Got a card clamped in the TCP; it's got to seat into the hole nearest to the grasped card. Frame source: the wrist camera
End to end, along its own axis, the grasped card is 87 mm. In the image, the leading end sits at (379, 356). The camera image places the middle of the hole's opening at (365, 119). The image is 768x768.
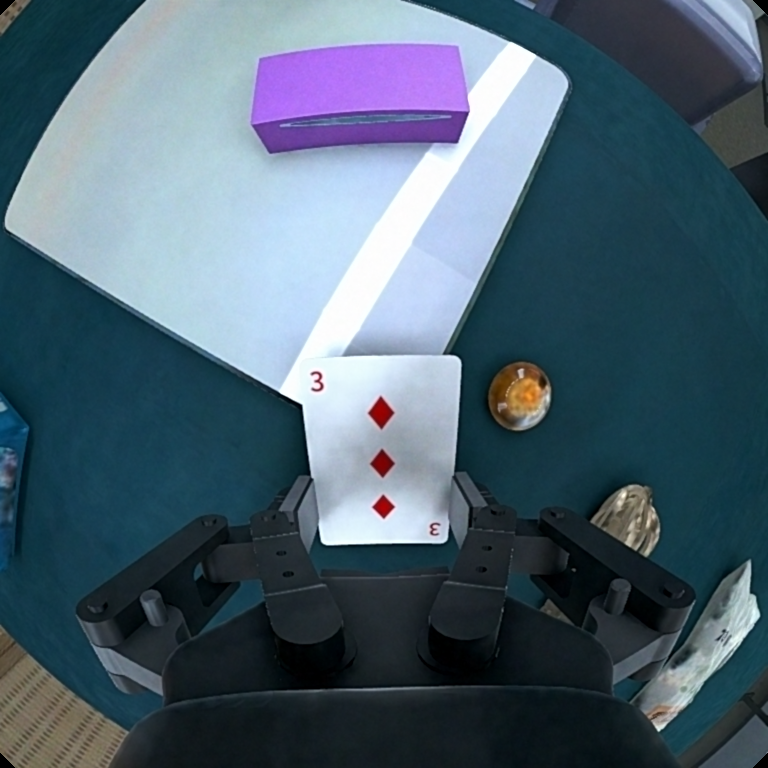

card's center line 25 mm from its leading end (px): (381, 421)
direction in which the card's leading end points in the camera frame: [-0.02, -0.94, -0.34]
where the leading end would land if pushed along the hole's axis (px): (370, 117)
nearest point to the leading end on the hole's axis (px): (373, 356)
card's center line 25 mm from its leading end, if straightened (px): (382, 427)

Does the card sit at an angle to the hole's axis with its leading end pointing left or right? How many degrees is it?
1° right

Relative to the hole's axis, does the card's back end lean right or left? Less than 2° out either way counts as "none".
none

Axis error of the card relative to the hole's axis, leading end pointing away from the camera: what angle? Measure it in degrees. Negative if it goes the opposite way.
-14

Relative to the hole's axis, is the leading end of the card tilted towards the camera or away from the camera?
towards

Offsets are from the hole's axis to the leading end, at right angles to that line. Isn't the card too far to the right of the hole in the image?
Yes

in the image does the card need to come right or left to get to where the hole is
left

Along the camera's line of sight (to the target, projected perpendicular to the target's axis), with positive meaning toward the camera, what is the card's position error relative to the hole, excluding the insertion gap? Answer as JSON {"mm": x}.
{"mm": 1.5}

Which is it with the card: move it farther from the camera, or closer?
Move it farther from the camera, 1.5 mm.
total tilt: 14°
